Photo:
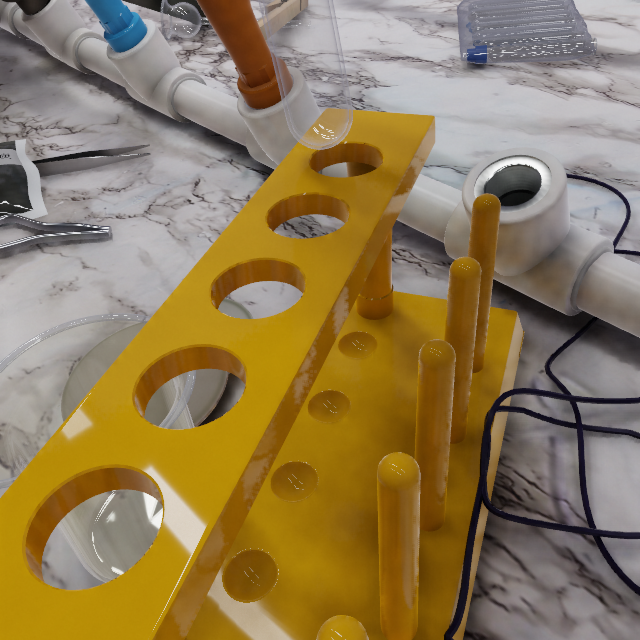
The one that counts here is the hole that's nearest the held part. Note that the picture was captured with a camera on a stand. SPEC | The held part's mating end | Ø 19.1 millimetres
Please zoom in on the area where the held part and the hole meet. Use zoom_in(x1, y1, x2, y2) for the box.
zoom_in(180, 0, 430, 250)
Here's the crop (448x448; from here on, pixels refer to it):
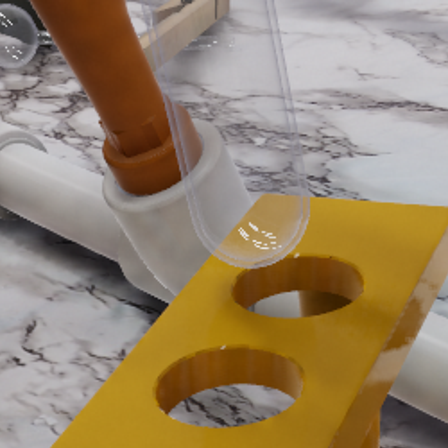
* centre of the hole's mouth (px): x=298, y=284
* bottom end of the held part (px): x=262, y=264
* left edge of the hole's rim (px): x=232, y=290
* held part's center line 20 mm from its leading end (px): x=236, y=141
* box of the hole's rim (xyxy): [233, 254, 364, 316]
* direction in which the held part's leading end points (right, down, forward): [0.21, 0.85, 0.49]
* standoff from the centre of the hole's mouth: 3.4 mm
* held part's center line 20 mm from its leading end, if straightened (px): x=252, y=145
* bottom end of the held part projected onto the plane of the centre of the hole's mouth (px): x=264, y=283
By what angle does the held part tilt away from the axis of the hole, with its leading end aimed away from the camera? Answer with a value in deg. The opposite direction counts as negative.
-11.1
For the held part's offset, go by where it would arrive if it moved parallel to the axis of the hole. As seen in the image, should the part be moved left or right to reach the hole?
Right
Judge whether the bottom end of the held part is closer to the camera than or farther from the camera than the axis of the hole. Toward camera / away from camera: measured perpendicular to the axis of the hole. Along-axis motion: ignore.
farther
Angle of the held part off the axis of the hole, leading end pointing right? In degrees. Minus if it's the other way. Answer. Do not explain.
7.3
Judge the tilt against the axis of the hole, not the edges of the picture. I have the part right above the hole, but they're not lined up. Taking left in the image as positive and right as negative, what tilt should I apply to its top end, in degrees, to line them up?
-7.3°
